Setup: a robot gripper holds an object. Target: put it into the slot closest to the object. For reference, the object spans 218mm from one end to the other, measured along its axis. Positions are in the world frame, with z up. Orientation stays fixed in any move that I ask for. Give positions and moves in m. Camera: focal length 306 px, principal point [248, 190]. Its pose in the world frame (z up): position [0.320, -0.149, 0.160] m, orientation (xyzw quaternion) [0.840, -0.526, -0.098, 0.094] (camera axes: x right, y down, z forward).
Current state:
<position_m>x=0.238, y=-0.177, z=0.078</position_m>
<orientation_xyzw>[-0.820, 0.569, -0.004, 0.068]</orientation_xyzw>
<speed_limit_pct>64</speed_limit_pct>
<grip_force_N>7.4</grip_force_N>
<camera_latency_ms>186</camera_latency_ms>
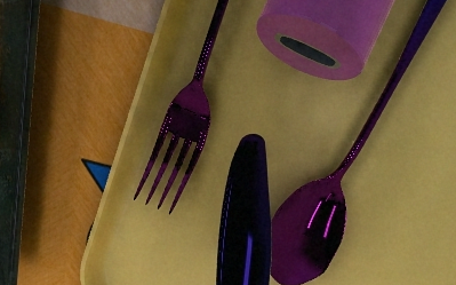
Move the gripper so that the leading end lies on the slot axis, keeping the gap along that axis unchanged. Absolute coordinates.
x=0.238, y=-0.182, z=0.077
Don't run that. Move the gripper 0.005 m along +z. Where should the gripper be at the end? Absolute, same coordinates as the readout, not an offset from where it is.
x=0.238, y=-0.177, z=0.083
